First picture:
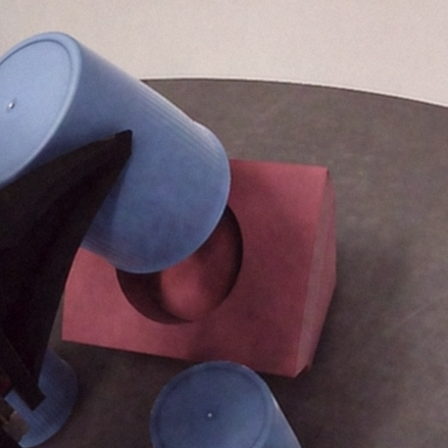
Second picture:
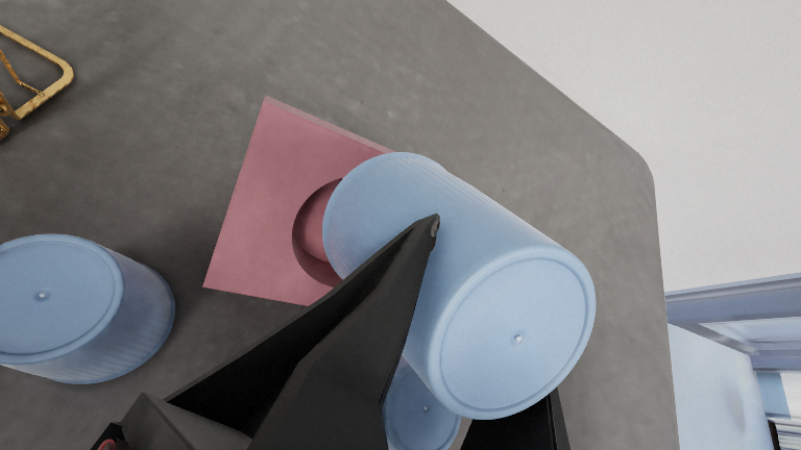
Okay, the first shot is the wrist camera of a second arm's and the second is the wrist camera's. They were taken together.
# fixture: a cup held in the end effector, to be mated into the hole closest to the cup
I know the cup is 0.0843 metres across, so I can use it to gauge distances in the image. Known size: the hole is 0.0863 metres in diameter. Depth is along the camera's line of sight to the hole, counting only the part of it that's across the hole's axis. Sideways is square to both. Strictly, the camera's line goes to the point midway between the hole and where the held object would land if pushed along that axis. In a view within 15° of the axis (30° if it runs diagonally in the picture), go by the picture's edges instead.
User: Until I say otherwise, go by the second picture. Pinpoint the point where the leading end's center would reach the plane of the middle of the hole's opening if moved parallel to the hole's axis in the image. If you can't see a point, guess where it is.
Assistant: x=376, y=200
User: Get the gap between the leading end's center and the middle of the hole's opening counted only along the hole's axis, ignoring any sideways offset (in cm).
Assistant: 4.59
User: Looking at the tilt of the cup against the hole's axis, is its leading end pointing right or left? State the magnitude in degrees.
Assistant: 1° left
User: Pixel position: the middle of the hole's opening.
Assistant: x=356, y=235
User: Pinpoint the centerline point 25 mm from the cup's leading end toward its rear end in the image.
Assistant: x=413, y=242
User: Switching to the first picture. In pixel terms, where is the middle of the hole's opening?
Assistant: x=175, y=253
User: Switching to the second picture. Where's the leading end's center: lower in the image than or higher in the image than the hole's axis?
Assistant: Higher
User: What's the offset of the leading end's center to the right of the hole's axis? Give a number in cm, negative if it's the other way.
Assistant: 1.54
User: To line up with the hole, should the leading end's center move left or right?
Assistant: Left
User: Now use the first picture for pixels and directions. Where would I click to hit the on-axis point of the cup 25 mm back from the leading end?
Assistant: x=129, y=177
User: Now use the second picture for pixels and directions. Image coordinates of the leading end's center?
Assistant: x=397, y=227
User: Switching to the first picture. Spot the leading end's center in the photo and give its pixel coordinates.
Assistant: x=153, y=192
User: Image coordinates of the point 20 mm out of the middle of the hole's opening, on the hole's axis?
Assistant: x=160, y=251
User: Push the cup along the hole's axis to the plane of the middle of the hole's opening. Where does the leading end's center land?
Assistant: x=187, y=207
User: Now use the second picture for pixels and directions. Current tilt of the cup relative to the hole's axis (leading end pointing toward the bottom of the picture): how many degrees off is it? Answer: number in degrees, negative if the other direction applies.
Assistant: 6
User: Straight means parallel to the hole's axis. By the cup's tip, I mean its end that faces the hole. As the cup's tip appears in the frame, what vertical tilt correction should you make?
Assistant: Tip tilted up
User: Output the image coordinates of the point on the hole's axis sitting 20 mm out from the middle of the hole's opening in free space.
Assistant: x=362, y=248
